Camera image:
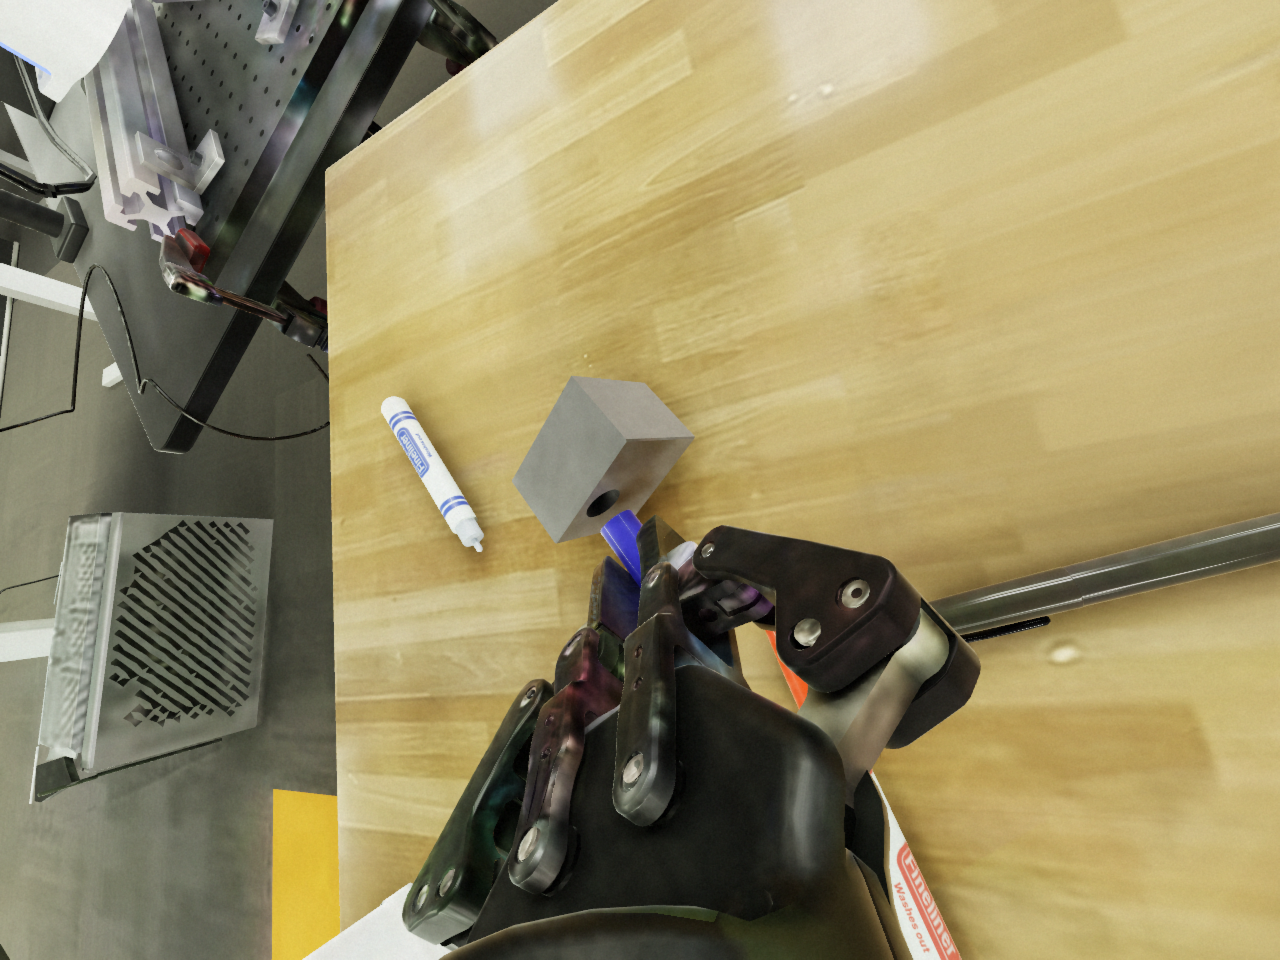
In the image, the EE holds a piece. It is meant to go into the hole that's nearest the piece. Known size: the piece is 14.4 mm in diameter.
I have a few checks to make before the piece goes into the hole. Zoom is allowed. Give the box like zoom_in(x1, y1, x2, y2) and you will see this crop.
zoom_in(560, 440, 670, 550)
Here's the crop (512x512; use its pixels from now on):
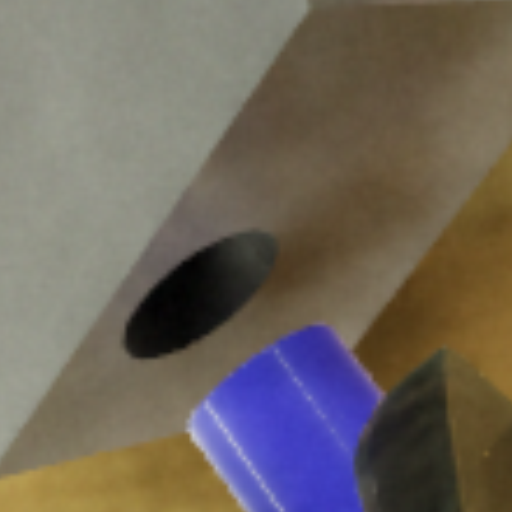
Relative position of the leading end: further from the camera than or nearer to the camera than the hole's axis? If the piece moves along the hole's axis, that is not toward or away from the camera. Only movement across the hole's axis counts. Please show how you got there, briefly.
Leading end at x=260, y=378, hole at x=201, y=295
Gap along the axis ≈ 7.5 mm
Pushed straight in, it lands at x=208, y=311
Its miss has a component of 16.5 px further from the camera
Scale that way ≈ 4.79 px/mm
Offset = 16.5 / 4.79 = 3.4 mm
So: Further
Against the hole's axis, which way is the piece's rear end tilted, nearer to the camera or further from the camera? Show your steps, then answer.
Leading end at x=260, y=378
10 mm back along its center line: x=331, y=475
If it were straight, that would be at x=332, y=470
The difference has a component of 4.5 px further from the camera
At about 3.89 px/mm, that's 4.5 / 3.89 = 1.2 mm
Its rear end leans asin(1.2 / 10) = 7° that way, so its leading end points nearer to the camera
So: Further
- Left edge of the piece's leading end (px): x=188, y=431
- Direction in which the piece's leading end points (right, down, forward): [-0.59, -0.76, 0.28]
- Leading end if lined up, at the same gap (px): x=254, y=363
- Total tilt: 7°
